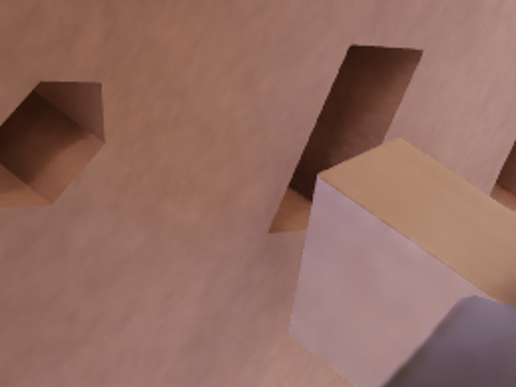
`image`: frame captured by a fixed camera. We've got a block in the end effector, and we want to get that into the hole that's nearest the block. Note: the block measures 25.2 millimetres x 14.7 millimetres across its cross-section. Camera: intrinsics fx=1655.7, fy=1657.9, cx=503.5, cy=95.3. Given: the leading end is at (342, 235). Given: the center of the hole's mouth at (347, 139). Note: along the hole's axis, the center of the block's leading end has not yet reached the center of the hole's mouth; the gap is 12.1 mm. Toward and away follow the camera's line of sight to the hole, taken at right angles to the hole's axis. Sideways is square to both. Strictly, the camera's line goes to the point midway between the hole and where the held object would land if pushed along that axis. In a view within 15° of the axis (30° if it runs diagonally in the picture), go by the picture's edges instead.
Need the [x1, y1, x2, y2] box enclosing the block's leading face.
[286, 134, 398, 335]

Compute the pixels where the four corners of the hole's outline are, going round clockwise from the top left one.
(350, 44), (424, 49), (344, 226), (266, 233)

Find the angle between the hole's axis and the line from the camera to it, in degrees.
59°

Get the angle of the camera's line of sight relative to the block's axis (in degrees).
60°

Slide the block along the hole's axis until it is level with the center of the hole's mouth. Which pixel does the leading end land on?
(275, 187)

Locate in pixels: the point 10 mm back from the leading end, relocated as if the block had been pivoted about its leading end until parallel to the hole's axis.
(400, 277)

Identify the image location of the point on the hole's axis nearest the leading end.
(413, 184)

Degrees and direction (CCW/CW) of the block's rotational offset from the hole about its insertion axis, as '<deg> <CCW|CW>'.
20 CCW

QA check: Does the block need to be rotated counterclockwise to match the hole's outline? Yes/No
No

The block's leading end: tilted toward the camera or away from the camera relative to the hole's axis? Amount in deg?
away, 1°

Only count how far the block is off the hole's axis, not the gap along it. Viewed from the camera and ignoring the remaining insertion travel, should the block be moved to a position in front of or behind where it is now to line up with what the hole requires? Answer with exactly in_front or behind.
behind

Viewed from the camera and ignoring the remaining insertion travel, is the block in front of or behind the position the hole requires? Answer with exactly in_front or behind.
in_front

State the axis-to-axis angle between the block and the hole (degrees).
1°
